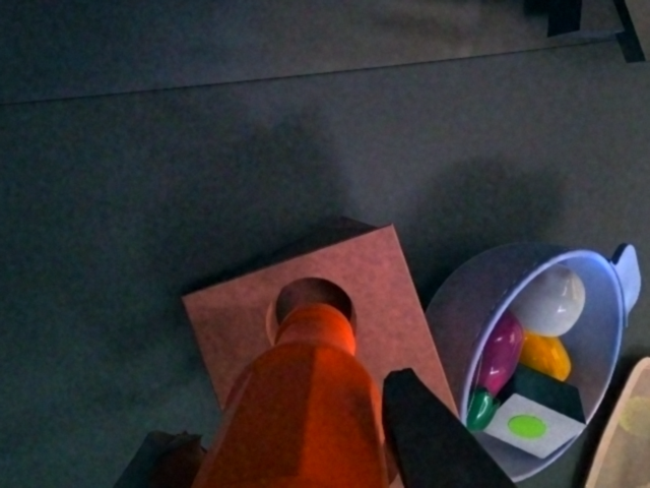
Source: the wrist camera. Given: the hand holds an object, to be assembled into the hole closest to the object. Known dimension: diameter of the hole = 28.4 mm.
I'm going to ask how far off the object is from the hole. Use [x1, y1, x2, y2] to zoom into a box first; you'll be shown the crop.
[140, 178, 450, 488]
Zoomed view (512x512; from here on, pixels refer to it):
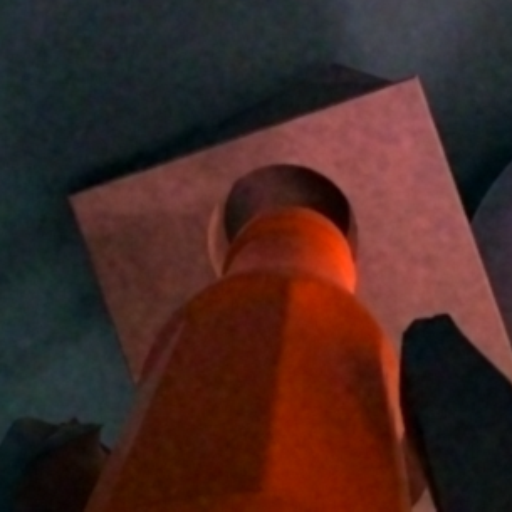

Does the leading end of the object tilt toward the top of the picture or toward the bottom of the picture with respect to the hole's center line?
up

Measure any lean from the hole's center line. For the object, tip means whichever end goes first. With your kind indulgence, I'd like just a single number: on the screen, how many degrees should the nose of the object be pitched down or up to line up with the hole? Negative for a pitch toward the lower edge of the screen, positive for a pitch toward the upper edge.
-10°

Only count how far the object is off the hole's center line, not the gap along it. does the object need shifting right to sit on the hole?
no
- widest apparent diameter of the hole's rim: 151 px
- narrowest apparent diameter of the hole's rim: 149 px
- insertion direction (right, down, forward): [0.00, 0.00, 1.00]
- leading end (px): (290, 262)

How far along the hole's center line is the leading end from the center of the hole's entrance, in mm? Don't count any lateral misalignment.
Can't tell exactly when looking along the axis: roughly 5 to 19 mm. A side view would settle it.
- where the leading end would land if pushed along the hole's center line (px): (292, 242)
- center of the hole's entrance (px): (283, 238)
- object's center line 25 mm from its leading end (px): (279, 341)
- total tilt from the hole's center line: 11°
